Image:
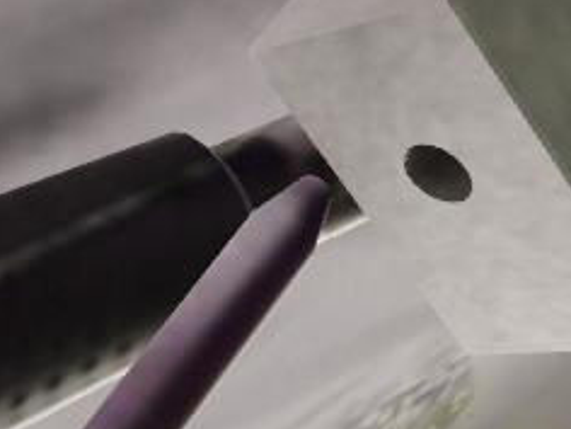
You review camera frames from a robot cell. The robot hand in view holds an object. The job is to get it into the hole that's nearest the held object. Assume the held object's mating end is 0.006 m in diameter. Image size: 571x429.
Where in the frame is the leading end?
[317, 189]

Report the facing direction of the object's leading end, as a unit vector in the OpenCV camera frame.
[0.52, -0.63, 0.58]

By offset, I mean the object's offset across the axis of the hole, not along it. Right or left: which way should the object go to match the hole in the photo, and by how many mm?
Right, 7.4 mm

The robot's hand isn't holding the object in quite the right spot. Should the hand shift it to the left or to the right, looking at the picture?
It should shift it to the right.

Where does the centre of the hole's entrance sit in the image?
[437, 173]

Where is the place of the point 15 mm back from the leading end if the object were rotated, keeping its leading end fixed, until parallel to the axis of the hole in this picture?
[219, 318]

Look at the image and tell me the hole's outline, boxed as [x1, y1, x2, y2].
[403, 144, 472, 202]

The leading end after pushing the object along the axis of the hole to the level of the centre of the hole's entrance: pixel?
[368, 121]

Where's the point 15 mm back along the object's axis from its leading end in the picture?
[219, 317]
